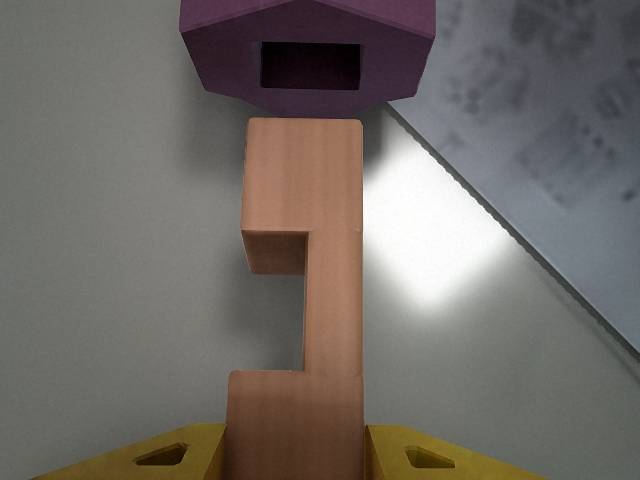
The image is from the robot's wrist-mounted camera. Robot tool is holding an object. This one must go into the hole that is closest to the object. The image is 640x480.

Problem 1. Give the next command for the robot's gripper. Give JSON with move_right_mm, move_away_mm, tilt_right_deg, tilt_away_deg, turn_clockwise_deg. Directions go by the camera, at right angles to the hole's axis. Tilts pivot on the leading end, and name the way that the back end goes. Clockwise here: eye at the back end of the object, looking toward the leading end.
{"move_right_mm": -0.1, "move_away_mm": 6.8, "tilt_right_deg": 0, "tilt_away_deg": 14, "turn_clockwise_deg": 0}
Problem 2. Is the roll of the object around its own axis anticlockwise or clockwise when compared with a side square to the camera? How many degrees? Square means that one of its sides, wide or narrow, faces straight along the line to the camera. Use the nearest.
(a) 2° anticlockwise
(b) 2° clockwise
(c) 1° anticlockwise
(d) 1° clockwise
a
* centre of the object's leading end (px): [305, 146]
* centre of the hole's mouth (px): [308, 67]
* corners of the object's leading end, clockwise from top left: [247, 114], [362, 116], [356, 174], [256, 172]
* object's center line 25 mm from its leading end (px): [301, 281]
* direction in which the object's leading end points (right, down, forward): [0.02, -0.91, 0.41]
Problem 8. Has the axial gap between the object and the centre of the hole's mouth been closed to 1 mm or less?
no
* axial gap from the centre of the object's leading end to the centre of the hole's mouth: 17.9 mm
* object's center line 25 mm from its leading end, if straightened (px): [300, 290]
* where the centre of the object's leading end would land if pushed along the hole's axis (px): [309, 51]
